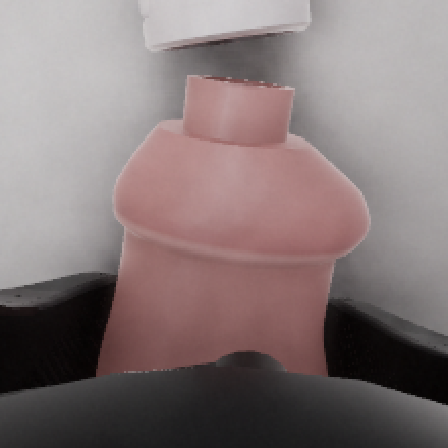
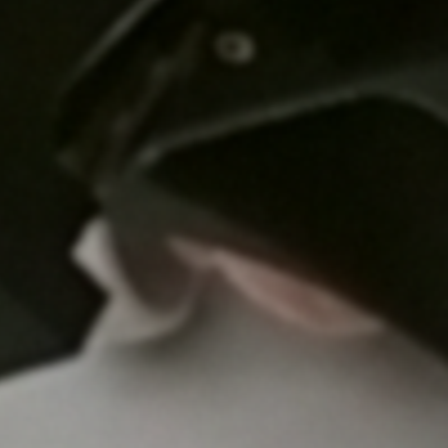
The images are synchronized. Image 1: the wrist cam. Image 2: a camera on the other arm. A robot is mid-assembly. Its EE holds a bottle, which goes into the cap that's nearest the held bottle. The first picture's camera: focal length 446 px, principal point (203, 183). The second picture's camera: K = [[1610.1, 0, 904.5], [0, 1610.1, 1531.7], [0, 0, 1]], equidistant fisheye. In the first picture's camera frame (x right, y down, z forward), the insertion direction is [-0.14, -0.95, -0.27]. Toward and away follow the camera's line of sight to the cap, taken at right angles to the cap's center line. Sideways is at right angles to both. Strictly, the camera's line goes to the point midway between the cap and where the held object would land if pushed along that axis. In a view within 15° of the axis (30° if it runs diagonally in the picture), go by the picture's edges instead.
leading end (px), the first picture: (241, 81)
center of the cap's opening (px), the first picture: (227, 40)
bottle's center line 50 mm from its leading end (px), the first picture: (208, 328)
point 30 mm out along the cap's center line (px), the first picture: (246, 202)
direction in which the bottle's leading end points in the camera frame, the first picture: [0.11, -0.96, -0.27]
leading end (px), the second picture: (205, 191)
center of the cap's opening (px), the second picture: (152, 223)
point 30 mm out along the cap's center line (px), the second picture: (391, 164)
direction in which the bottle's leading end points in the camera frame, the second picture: [-0.97, -0.22, 0.05]
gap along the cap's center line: 7 mm
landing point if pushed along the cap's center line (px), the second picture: (150, 207)
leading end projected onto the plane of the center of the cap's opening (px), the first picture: (236, 39)
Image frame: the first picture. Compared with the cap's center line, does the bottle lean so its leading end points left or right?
right
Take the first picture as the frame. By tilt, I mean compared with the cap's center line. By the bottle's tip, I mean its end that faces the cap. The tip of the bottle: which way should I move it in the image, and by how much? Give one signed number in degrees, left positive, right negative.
14.3°
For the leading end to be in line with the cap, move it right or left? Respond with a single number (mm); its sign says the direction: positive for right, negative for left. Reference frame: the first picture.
-2
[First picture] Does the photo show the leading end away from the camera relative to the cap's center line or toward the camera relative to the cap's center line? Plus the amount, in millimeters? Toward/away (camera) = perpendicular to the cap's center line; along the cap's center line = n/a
toward, 2 mm
